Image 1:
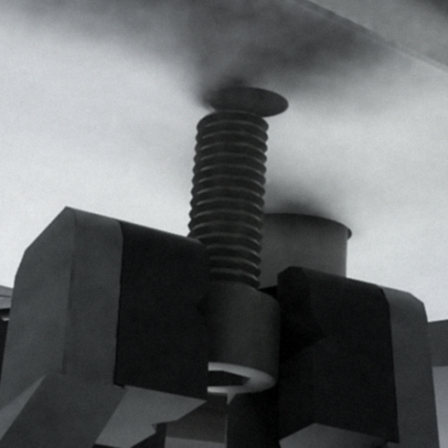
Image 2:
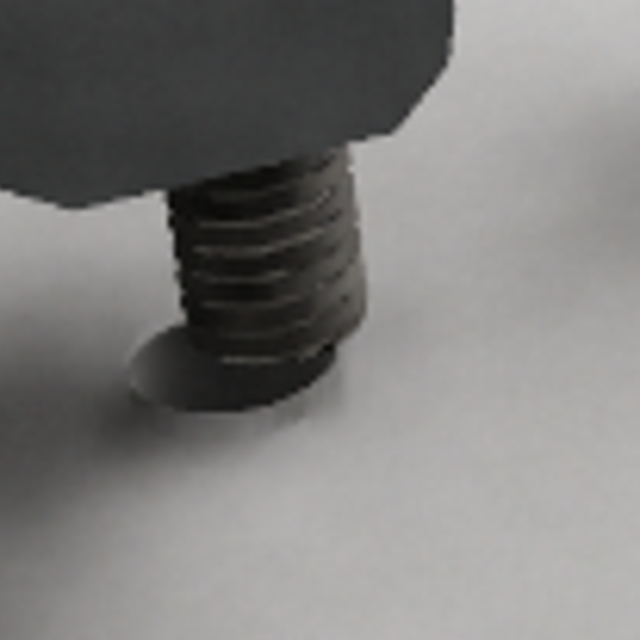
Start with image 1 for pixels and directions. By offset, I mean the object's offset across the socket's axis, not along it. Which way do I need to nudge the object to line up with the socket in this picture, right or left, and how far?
Right, 1.6 mm
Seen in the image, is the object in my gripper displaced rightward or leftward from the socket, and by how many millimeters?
Leftward, 1.6 mm
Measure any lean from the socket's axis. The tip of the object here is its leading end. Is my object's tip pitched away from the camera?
Yes.
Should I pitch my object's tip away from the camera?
No.
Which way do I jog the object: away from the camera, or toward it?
toward
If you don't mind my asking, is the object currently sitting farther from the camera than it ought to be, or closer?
farther
